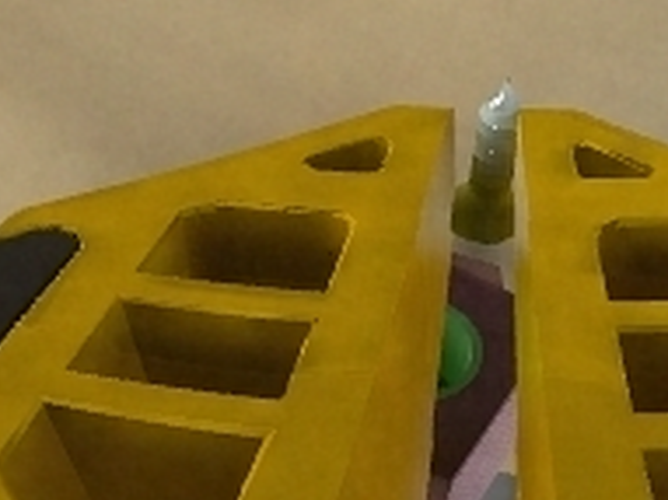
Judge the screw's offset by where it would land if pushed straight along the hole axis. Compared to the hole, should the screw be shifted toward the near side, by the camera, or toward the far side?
Toward the near side, 3 mm.

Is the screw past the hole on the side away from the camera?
Yes

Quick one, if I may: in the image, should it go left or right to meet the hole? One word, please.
left

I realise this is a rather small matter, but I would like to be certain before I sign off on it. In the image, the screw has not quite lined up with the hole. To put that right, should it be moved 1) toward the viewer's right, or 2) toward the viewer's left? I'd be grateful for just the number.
2

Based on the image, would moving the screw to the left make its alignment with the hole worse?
No
